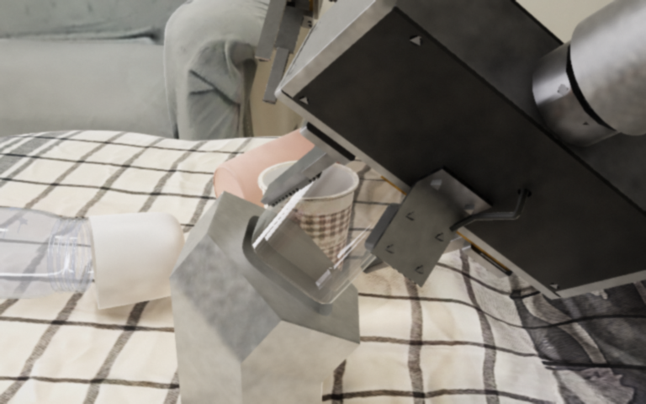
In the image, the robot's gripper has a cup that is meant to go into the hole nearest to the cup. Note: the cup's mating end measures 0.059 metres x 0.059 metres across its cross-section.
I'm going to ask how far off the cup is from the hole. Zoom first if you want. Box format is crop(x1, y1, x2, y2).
crop(160, 150, 400, 390)
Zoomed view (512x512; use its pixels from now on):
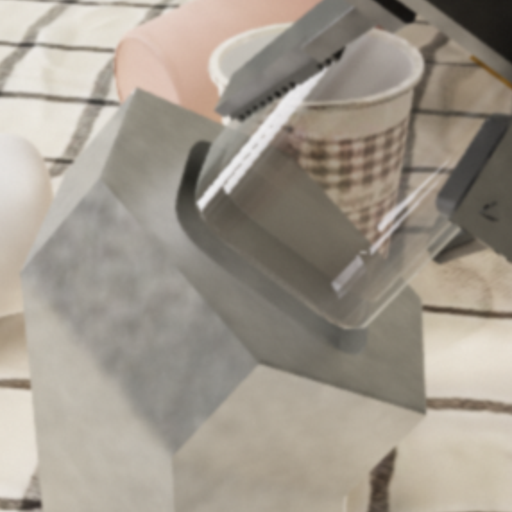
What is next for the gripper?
Turn the cup 3.2° counterclockwise, as seen from its back end. Then push it straight in.
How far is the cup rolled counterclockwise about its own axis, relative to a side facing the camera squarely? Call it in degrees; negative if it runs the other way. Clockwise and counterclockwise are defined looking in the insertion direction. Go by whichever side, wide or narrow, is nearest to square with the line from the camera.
11.5
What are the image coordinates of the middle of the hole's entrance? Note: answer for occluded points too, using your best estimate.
(277, 243)
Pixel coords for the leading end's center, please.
(283, 236)
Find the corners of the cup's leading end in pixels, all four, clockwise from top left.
(214, 136), (368, 254), (359, 347), (184, 215)
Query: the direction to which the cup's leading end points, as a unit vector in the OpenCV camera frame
[-0.63, 0.72, 0.29]
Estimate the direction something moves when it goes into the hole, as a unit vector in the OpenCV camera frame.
[-0.63, 0.71, 0.31]
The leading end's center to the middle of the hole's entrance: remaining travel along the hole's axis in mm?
2.3 mm
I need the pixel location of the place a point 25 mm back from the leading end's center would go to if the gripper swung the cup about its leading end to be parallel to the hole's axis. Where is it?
(341, 171)
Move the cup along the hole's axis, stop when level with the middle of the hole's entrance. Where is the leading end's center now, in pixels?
(278, 242)
